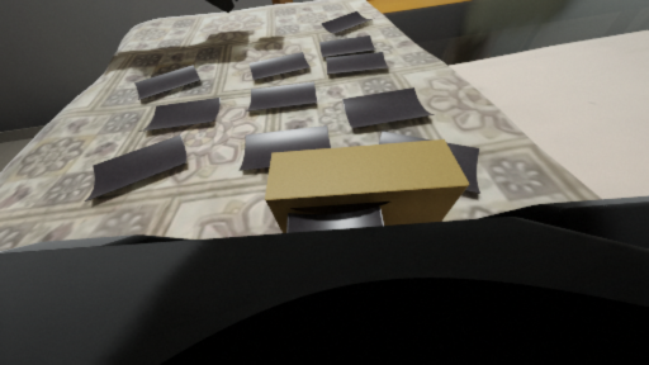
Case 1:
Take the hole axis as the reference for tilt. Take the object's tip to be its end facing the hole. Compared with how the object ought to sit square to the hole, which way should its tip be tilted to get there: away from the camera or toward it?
Away from the camera
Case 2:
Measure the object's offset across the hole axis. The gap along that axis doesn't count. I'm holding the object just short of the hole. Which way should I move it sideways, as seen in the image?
Right.
